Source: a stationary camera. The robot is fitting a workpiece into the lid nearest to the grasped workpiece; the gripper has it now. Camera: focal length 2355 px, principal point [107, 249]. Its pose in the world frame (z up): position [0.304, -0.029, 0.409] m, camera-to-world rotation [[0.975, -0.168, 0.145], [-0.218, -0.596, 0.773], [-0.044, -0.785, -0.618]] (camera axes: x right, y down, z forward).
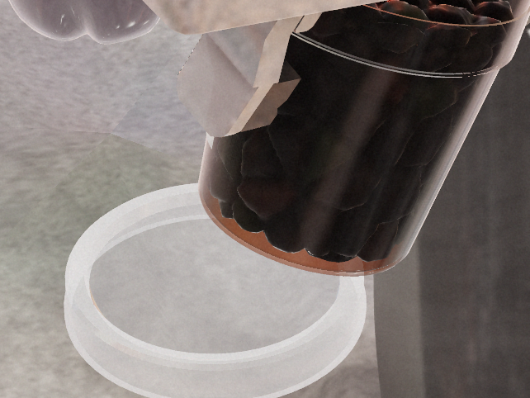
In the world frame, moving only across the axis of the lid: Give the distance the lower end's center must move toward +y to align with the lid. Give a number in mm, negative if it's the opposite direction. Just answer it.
-2
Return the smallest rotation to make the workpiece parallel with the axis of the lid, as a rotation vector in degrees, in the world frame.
[5, -18, 0]
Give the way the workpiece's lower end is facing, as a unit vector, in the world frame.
[-0.31, -0.08, -0.95]
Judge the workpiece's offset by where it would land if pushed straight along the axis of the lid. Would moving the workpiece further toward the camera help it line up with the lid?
Yes
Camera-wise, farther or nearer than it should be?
Farther
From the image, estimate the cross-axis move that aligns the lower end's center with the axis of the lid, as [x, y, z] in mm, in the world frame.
[-21.6, -1.6, 0.0]
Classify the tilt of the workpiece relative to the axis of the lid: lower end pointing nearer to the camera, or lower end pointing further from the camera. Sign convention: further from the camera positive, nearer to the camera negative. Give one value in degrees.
-10
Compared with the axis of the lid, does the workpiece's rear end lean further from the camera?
Yes
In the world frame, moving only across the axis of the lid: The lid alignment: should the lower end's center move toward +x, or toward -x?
-x
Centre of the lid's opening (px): [214, 268]
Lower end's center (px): [302, 218]
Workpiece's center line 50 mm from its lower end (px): [366, 25]
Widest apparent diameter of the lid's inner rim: 258 px
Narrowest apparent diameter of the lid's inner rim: 161 px
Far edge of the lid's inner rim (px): [215, 190]
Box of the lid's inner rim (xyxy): [85, 191, 343, 353]
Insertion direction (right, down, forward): [0.04, 0.79, 0.62]
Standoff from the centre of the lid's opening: 9 mm
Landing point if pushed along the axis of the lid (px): [302, 248]
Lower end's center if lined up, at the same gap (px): [213, 238]
